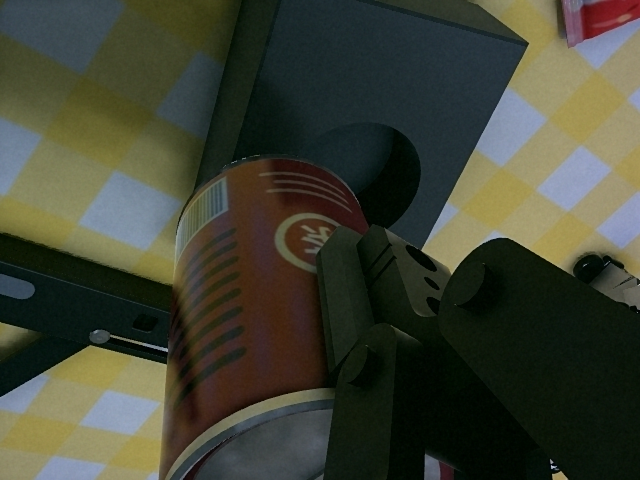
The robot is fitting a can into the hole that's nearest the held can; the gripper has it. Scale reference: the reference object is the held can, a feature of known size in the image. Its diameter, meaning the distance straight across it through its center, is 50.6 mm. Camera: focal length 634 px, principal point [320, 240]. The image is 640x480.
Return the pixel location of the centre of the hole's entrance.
[351, 189]

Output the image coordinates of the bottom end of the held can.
[271, 237]

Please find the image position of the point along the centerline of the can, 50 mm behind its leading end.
[293, 363]

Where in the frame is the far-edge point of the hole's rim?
[371, 238]

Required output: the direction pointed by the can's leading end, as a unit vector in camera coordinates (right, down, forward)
[-0.15, -0.52, 0.84]

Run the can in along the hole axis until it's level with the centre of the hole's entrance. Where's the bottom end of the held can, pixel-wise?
[245, 163]

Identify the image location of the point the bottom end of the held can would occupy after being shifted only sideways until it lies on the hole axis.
[390, 259]

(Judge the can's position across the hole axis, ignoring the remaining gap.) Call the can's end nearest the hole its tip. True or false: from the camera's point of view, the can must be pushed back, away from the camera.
True

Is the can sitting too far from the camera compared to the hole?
No

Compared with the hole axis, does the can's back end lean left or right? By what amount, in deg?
Left, 4°

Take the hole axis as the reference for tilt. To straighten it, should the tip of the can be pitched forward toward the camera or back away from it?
The tip should be pitched forward toward the camera.

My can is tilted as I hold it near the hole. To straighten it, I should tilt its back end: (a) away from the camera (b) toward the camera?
a

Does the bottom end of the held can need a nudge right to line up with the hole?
Yes

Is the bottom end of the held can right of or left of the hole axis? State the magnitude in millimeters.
Left, 28.0 mm
